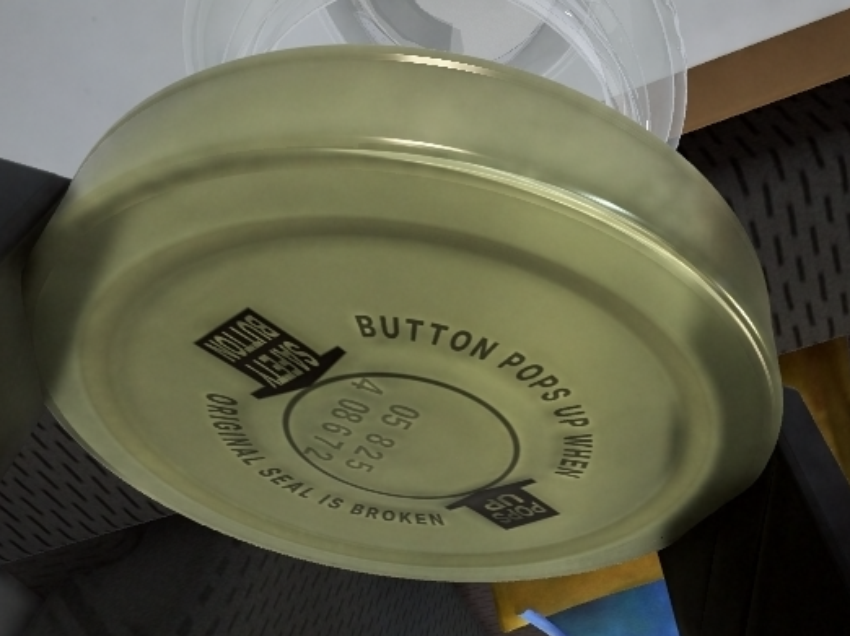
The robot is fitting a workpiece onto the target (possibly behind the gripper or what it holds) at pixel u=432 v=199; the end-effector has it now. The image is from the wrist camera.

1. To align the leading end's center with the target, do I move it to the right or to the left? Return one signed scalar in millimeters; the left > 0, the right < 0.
0
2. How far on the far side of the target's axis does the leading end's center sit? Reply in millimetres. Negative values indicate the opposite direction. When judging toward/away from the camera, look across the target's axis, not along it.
0
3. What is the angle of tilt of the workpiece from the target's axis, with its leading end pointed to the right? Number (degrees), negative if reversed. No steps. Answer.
3
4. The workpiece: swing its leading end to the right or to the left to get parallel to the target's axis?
Left
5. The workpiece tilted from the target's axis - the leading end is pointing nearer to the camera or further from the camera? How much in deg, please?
16° nearer
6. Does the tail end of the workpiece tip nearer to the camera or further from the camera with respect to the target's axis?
Further
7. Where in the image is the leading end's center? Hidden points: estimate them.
(420, 355)
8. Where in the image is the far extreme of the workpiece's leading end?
(409, 504)
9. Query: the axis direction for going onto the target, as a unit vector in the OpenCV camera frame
[-0.02, -0.63, 0.77]
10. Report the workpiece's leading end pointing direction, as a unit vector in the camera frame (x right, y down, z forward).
[0.07, -0.81, 0.58]
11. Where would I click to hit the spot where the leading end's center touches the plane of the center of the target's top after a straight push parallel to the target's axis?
(435, 197)
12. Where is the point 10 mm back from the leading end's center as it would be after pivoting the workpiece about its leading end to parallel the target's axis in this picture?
(414, 422)
